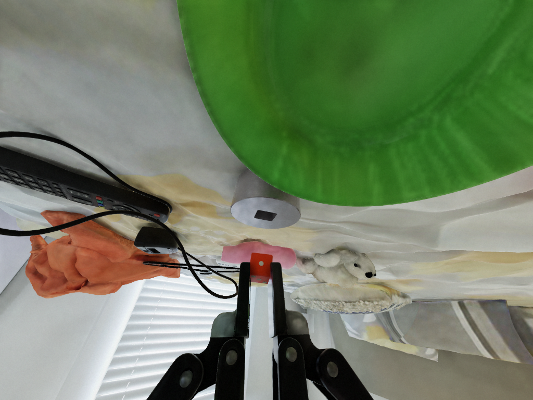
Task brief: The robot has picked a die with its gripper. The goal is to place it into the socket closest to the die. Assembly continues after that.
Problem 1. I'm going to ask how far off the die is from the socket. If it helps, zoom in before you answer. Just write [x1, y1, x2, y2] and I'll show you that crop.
[210, 190, 320, 300]
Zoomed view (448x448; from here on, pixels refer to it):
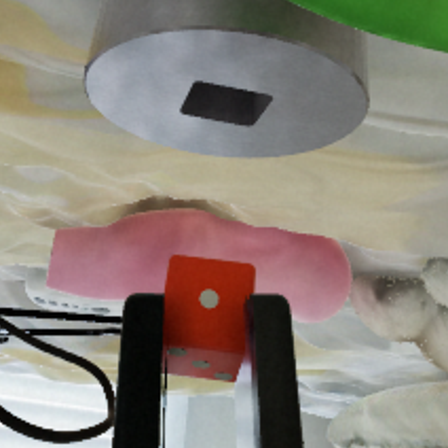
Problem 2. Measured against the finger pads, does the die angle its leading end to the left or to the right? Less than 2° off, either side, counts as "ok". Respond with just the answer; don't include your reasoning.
right
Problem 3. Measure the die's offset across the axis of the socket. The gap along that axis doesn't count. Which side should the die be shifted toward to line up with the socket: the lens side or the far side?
the lens side
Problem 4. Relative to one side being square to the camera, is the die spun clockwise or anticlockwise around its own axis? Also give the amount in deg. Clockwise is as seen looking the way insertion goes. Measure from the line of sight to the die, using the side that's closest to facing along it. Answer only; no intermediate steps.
clockwise, 1.6°
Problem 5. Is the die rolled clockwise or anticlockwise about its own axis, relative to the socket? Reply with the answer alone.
anticlockwise
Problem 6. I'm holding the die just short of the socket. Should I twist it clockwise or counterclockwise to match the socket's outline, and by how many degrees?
Clockwise, 10.3 degrees.
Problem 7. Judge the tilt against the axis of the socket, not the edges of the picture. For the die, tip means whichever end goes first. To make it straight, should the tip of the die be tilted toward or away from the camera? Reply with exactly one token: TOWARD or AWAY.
TOWARD
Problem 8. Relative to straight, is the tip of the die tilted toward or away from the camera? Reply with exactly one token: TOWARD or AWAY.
AWAY
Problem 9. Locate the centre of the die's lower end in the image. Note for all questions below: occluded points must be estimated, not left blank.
(210, 276)
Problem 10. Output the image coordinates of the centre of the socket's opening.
(225, 105)
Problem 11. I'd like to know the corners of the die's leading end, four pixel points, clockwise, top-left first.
(169, 250), (257, 260), (247, 299), (167, 289)
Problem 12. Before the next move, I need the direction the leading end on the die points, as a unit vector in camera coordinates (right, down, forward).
[0.08, -0.70, 0.71]
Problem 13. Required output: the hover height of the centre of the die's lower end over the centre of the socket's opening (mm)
33.4 mm
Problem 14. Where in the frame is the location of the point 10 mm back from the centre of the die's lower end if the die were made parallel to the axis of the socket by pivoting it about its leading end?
(204, 335)
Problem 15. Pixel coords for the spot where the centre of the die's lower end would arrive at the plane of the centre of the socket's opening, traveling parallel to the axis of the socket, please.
(226, 109)
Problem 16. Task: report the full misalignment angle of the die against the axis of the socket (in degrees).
14.0°
